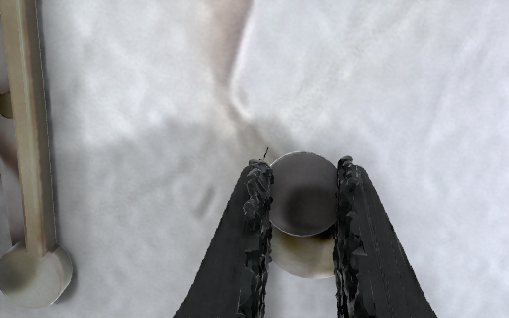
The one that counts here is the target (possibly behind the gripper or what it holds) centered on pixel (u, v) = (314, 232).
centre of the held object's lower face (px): (302, 191)
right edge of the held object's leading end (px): (343, 189)
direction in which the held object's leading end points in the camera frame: [0.08, -0.08, 0.99]
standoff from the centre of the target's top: 3.6 mm
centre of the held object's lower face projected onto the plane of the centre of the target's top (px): (302, 185)
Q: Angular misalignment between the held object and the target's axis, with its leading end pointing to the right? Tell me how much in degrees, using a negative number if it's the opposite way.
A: -1
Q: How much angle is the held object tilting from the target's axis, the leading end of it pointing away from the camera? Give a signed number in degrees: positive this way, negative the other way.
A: 14
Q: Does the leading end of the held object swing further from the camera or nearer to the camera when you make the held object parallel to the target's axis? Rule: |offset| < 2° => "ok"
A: nearer
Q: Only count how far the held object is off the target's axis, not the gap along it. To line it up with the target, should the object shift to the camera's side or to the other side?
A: the other side
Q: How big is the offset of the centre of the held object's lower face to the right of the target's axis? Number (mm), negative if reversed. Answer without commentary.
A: -2.1
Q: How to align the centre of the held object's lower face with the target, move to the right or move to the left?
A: right
